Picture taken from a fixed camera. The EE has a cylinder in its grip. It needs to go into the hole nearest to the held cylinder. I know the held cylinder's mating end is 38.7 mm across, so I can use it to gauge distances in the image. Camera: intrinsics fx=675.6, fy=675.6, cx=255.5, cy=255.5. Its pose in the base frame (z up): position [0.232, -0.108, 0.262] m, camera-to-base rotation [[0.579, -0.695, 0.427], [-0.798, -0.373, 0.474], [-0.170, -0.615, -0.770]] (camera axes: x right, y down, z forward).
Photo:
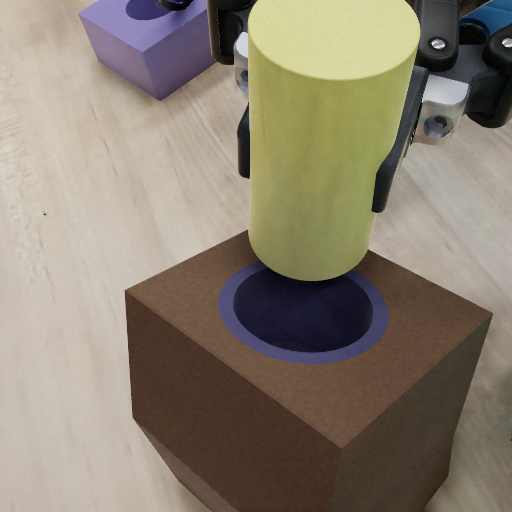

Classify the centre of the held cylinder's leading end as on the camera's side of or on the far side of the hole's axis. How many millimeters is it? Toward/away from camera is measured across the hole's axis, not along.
23.7 mm to the far side
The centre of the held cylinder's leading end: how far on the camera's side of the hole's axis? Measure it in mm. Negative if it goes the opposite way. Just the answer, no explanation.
-23.7
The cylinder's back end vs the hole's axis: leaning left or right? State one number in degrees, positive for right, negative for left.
-0.2
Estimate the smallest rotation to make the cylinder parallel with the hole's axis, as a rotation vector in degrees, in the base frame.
[-9, 17, 4]
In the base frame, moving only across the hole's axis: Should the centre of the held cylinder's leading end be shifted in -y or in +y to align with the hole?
-y
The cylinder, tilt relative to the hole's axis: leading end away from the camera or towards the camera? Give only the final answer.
Away
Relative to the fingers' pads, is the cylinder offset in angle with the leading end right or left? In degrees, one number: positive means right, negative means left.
0.5
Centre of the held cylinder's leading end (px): (309,230)
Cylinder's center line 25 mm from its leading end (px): (315,175)
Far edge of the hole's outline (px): (308,264)
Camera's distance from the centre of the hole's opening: 19.8 cm
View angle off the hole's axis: 52.6 deg
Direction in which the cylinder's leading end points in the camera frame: [-0.01, 0.59, 0.80]
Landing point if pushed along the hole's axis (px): (306,259)
